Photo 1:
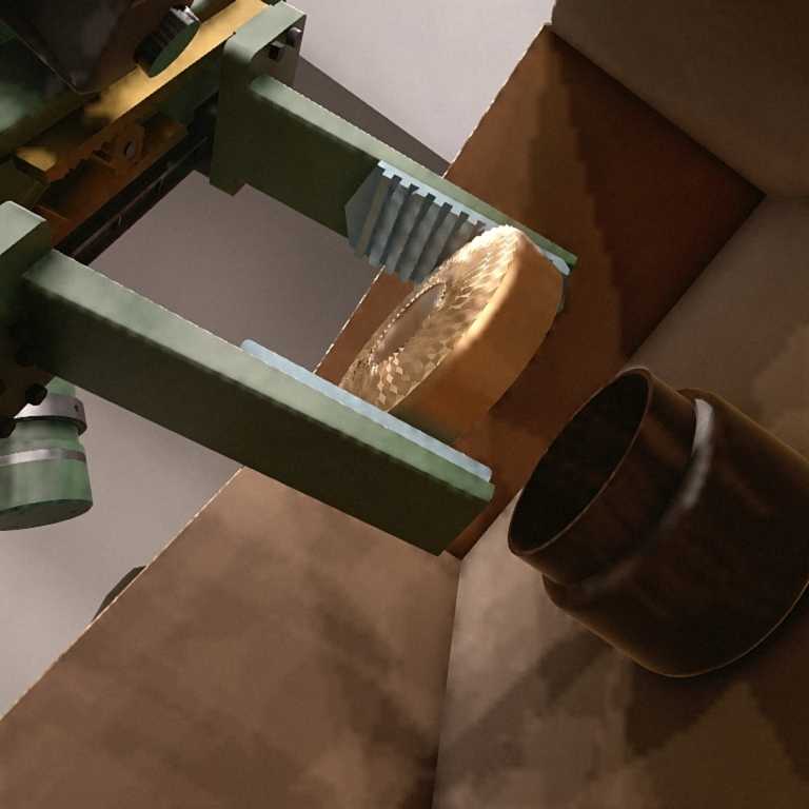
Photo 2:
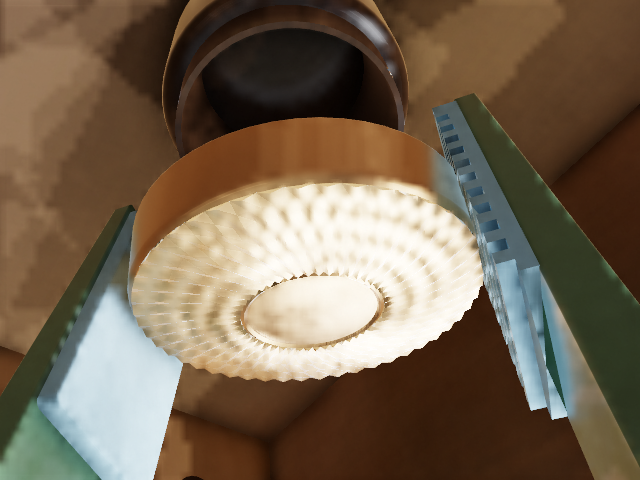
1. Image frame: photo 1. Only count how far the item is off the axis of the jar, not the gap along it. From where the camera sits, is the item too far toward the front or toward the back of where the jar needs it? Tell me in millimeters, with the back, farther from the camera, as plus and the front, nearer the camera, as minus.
-3 mm
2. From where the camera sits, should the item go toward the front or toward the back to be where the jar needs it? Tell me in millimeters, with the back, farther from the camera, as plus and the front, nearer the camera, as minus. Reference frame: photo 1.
+3 mm
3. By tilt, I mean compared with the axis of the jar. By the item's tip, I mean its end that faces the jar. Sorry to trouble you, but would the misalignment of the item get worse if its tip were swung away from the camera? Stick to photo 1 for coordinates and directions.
Yes
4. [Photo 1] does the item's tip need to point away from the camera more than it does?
no
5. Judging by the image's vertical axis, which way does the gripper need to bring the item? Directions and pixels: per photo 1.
Down
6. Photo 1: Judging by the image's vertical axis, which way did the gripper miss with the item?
Up
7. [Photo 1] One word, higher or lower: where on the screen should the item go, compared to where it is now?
lower
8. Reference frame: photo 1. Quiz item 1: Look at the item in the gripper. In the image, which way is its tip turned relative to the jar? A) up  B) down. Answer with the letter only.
B
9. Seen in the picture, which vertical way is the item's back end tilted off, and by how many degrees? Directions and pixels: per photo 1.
Up, 7°
